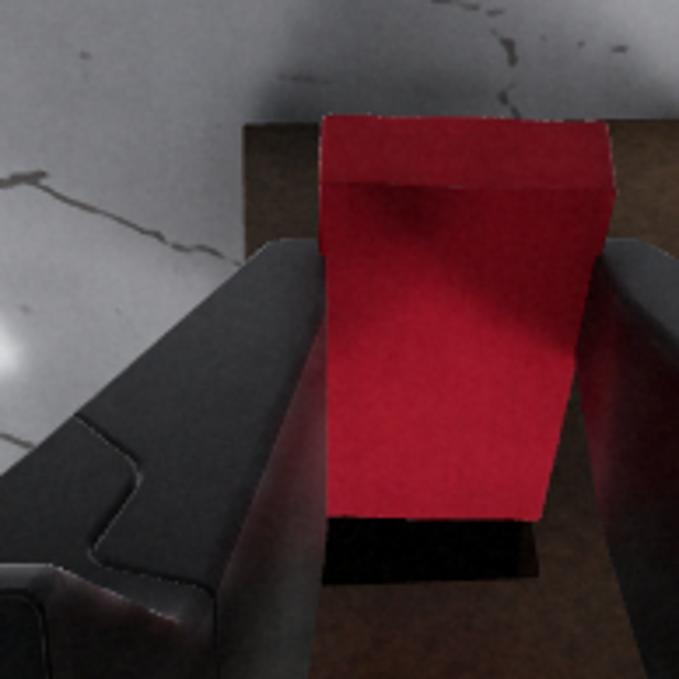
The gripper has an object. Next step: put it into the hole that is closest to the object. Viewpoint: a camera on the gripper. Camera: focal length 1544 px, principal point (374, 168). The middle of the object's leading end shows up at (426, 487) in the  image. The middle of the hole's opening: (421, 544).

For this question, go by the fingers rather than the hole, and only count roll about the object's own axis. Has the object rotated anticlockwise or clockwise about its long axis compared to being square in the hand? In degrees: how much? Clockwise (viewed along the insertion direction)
Clockwise, 2°

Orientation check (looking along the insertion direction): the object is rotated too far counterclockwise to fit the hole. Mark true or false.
False

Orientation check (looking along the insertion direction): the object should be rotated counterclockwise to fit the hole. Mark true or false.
True

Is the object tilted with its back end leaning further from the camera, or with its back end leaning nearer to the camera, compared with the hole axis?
Nearer

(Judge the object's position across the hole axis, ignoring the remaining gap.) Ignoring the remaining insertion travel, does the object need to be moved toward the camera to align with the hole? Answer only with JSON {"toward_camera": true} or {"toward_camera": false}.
{"toward_camera": false}

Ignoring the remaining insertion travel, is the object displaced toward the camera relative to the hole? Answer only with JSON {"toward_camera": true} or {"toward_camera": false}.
{"toward_camera": true}

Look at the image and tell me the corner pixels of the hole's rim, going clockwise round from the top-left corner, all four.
(304, 511), (527, 503), (541, 578), (308, 586)

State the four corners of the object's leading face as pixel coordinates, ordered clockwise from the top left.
(315, 451), (536, 456), (541, 523), (313, 518)

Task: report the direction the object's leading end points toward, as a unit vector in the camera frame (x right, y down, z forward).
[-0.04, 0.67, 0.74]

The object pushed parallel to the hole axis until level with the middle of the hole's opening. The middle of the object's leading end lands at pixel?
(419, 564)

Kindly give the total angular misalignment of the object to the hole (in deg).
7°
